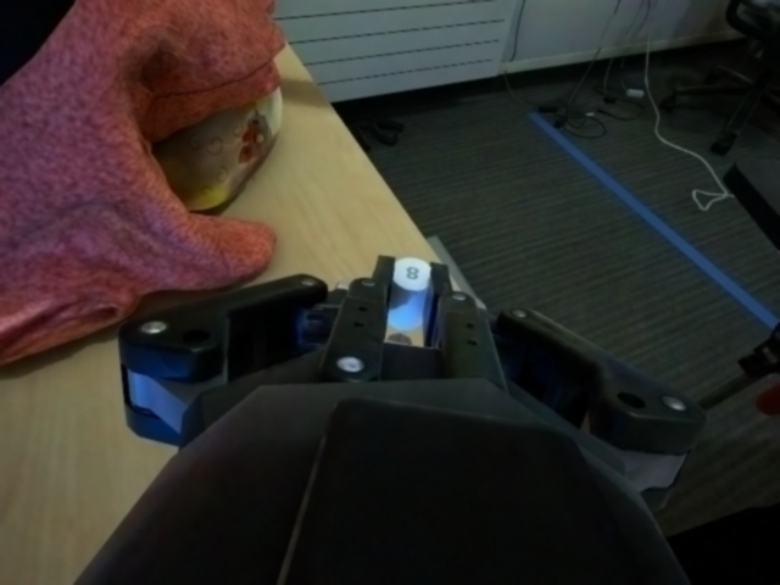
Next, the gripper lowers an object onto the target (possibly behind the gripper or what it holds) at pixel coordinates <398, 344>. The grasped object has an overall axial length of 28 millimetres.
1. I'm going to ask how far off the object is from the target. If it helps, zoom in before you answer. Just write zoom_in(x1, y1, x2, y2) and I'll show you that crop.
zoom_in(330, 240, 480, 390)
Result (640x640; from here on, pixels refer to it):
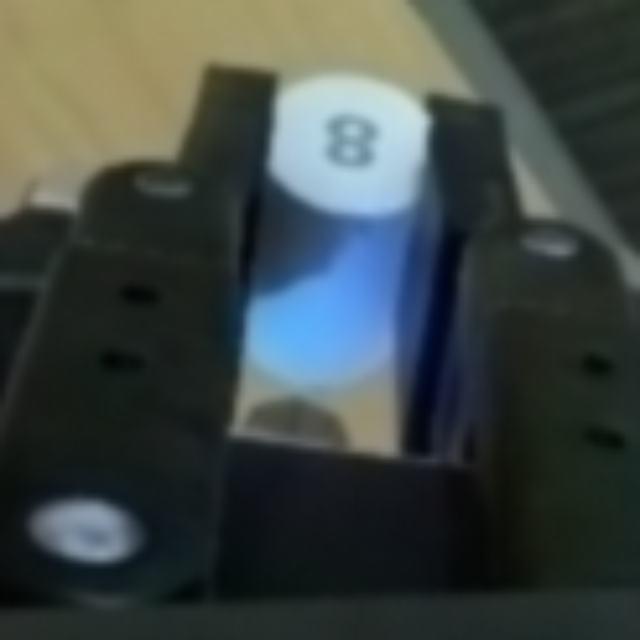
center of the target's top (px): (293, 447)
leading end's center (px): (315, 312)
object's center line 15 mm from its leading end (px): (333, 224)
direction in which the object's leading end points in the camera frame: [-0.09, 0.61, 0.79]
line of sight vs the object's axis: 35°
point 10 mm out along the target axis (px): (302, 398)
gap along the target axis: 21.5 mm
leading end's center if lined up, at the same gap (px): (313, 336)
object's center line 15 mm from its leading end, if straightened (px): (331, 222)
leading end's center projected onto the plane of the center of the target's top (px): (295, 424)
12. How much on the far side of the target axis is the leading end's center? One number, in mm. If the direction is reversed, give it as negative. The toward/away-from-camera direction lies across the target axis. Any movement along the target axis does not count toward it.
3.0
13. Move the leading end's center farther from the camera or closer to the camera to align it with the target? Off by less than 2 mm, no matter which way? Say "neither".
closer
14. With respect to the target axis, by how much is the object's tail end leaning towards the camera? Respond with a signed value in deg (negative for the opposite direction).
1
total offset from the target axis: 3.0 mm
